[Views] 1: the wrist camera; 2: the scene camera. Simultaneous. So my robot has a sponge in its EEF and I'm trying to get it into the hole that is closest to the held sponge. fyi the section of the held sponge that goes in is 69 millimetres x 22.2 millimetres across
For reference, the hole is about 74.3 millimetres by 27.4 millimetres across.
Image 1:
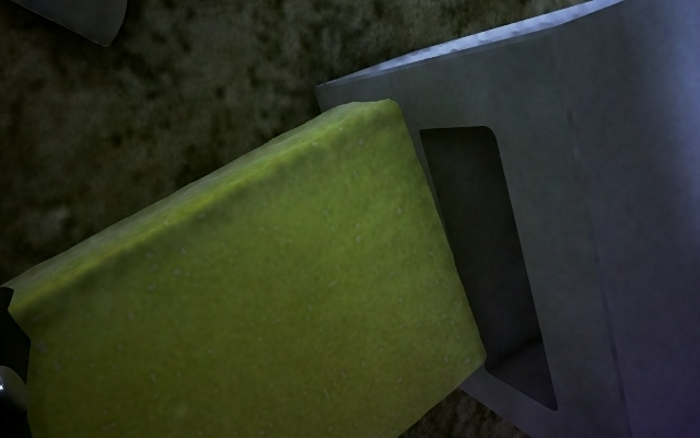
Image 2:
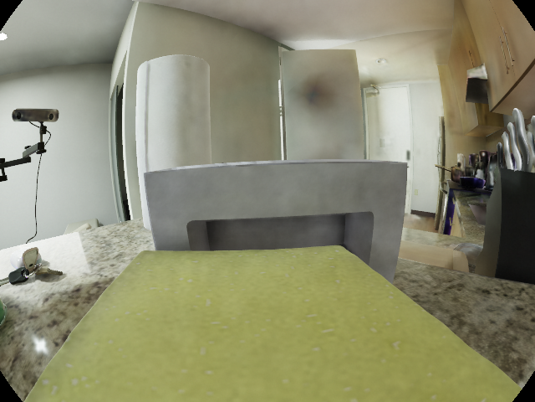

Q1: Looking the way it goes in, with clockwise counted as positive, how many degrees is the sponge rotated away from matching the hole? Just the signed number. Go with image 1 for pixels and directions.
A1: +3
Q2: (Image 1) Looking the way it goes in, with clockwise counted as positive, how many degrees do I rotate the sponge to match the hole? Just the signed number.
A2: -3
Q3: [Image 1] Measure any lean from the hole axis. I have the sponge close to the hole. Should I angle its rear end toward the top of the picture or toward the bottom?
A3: Top
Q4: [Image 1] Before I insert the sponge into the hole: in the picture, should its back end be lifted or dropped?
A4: Lifted
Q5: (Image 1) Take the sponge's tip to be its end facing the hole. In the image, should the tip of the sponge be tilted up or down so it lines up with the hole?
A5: down
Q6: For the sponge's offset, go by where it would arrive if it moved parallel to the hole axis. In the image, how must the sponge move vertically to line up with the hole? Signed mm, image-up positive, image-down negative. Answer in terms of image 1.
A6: -15.7 mm
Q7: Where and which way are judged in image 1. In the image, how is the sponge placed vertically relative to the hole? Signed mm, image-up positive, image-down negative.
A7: +15.7 mm
